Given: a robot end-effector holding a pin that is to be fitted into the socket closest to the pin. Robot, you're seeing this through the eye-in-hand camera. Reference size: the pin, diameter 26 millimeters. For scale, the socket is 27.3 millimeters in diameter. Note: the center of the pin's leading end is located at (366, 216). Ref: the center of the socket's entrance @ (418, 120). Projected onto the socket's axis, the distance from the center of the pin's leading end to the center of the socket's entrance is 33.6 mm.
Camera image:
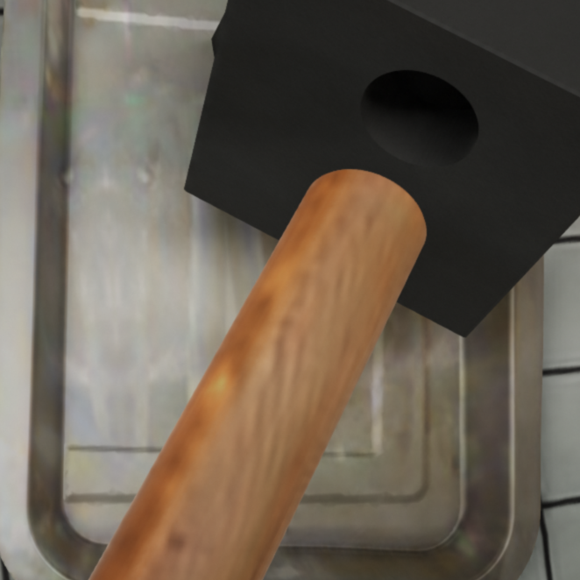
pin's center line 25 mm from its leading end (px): (319, 305)
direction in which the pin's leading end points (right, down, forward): [0.45, -0.79, 0.42]
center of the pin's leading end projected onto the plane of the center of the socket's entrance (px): (427, 103)
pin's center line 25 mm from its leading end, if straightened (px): (315, 309)

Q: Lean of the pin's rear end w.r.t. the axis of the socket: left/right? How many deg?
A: 0.6° right

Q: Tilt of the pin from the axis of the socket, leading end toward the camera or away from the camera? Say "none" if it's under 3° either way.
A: away

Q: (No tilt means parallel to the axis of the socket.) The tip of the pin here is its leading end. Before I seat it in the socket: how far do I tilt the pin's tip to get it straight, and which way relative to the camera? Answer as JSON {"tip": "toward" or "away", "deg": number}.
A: {"tip": "toward", "deg": 3.9}

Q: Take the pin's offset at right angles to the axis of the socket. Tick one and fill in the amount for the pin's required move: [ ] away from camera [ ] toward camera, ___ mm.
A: Away from camera, 5.9 mm

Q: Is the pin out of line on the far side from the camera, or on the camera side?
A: On the camera side, 5.9 mm.
